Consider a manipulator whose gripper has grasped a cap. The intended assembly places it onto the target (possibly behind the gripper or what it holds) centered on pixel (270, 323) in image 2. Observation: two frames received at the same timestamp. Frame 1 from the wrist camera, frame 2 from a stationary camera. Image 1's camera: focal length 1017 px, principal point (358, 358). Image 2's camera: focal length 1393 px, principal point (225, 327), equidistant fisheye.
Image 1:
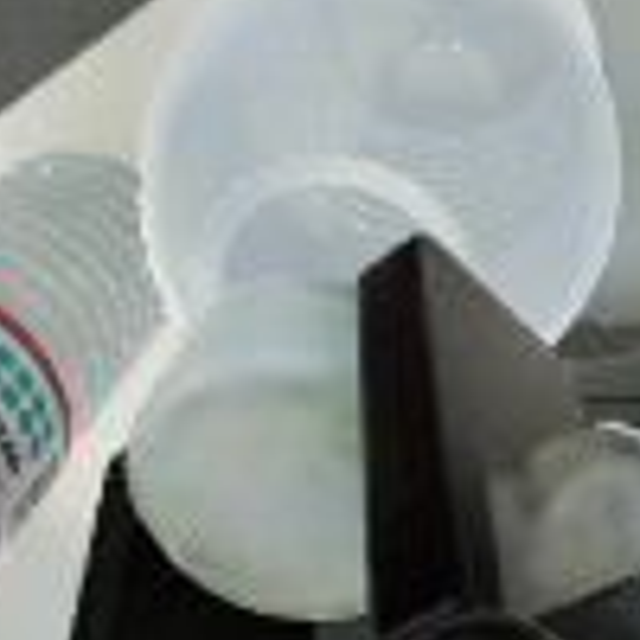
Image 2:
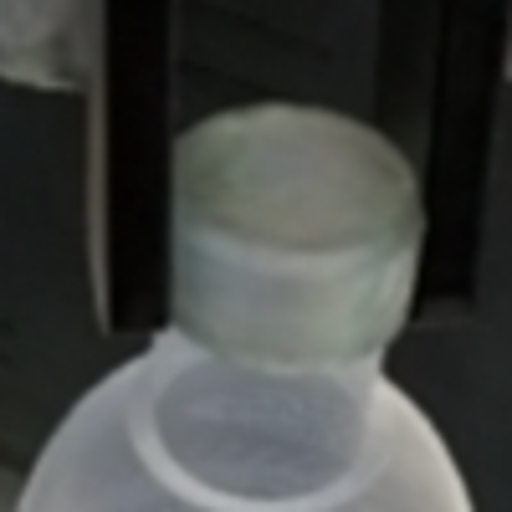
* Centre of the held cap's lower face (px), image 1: (316, 409)
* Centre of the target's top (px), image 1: (308, 360)
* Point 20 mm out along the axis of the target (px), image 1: (256, 487)
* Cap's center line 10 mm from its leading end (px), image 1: (293, 473)
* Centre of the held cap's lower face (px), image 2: (281, 281)
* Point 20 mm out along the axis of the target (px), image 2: (287, 172)
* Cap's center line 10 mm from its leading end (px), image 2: (290, 207)
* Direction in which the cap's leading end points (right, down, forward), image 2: [-0.06, 0.72, 0.69]
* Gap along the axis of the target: 2.6 mm
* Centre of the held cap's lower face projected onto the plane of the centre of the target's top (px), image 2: (279, 299)
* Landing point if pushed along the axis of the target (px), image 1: (321, 395)
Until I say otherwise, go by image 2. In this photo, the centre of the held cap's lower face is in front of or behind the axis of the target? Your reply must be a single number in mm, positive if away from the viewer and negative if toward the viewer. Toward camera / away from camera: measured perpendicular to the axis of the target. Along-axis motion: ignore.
+3.8
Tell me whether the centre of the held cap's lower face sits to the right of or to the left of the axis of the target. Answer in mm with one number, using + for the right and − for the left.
+0.7
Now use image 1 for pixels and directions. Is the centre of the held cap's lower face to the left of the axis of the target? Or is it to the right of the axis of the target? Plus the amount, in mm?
2.3 mm right
